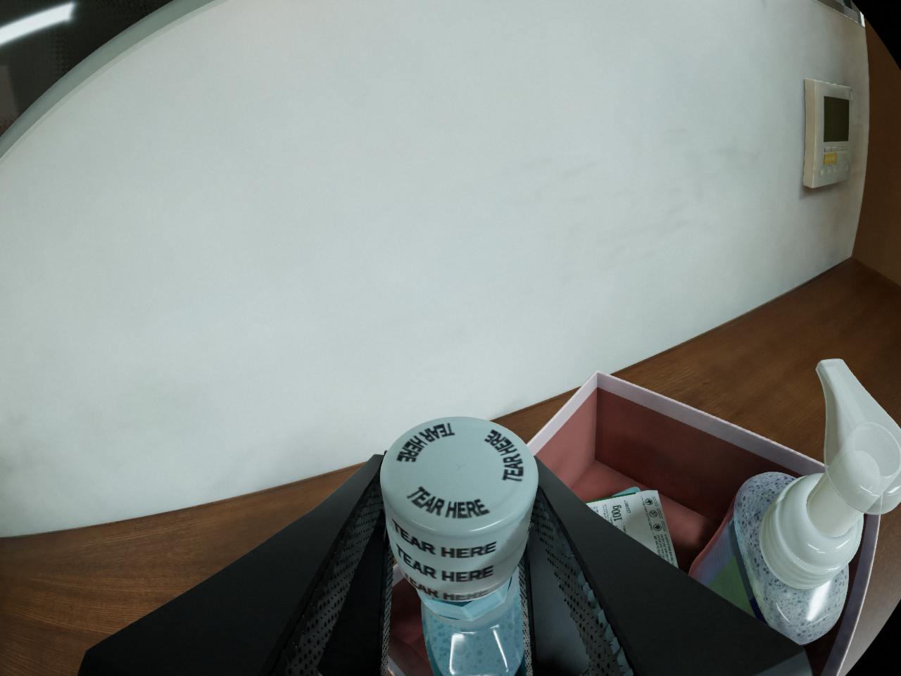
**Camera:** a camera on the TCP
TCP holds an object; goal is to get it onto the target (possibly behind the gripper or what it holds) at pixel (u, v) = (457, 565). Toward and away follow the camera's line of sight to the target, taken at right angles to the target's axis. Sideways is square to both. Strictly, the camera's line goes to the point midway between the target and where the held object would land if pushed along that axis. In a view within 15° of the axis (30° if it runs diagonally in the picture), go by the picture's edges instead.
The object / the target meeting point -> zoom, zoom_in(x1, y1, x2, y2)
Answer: zoom_in(340, 430, 570, 660)
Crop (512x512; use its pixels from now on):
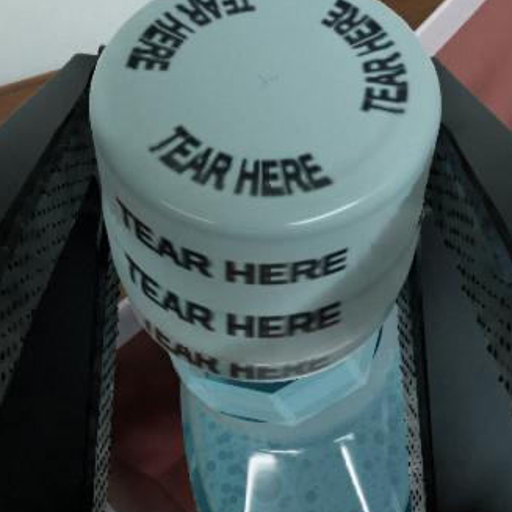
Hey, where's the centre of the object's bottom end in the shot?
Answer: [262, 260]
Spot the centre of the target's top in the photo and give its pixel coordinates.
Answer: [260, 300]
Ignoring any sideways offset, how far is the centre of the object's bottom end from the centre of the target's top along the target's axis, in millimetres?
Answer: 4.0 mm
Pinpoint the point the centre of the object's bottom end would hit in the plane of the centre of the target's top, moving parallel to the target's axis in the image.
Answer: [269, 273]
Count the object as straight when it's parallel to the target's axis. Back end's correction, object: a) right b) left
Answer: b
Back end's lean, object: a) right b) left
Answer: a
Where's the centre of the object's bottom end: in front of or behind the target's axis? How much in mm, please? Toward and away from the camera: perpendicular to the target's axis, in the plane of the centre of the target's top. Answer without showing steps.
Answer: behind, 2.7 mm
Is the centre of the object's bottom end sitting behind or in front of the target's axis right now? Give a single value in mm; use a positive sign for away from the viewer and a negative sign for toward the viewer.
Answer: 2.7
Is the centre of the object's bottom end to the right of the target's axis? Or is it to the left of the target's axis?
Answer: right
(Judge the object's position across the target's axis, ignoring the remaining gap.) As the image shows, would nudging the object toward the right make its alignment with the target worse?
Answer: Yes
